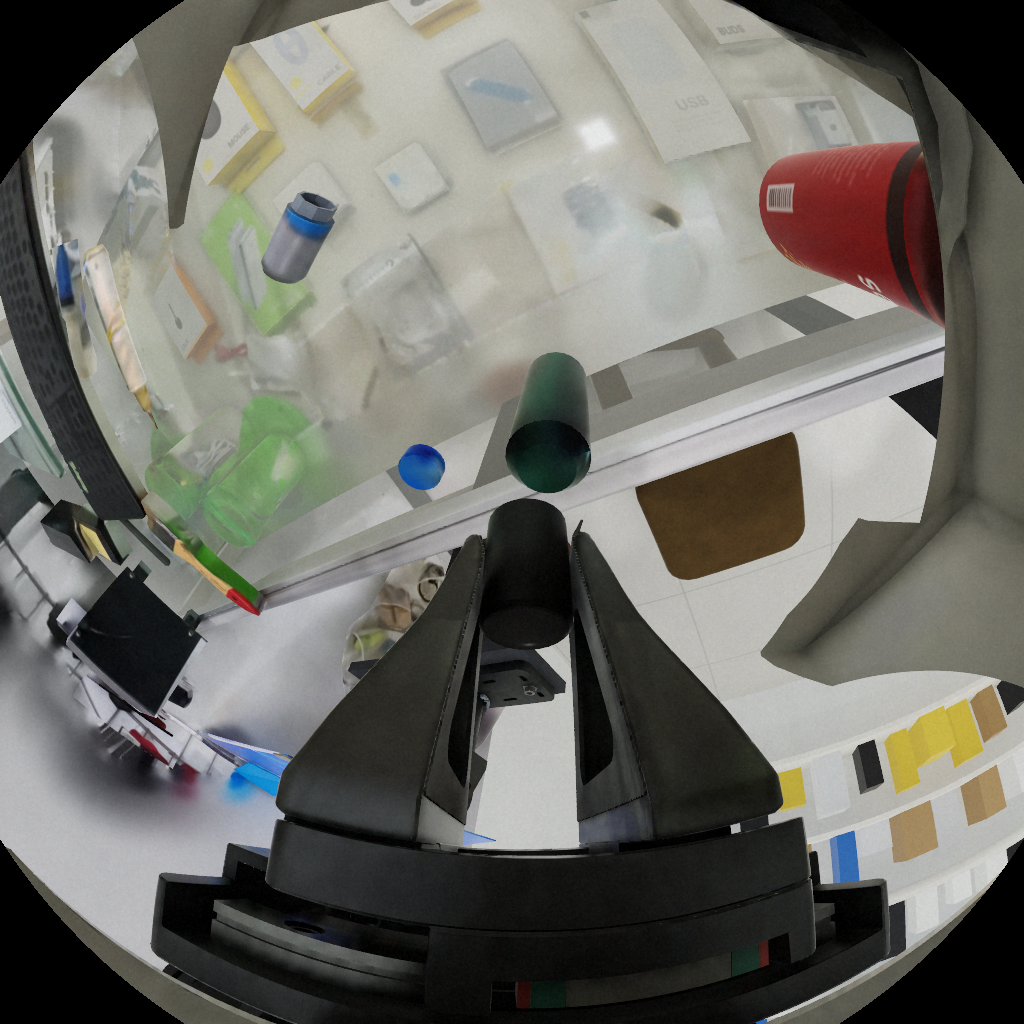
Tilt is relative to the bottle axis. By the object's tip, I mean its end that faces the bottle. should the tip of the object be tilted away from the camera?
yes
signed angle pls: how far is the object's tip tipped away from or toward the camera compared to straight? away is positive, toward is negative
-3°
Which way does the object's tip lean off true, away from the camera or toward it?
Toward
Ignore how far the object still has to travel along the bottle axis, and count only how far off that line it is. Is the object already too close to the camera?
No
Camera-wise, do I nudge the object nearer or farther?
nearer
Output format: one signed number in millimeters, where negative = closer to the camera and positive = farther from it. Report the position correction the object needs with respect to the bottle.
-1
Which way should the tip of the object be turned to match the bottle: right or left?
Right
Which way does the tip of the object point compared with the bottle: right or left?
Left
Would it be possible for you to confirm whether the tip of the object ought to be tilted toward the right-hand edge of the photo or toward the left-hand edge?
It ought to be tilted toward the right-hand edge.
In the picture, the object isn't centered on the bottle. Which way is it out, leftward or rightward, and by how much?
Leftward, 3 mm
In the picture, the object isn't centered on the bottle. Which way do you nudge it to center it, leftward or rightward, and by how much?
Rightward, 3 mm
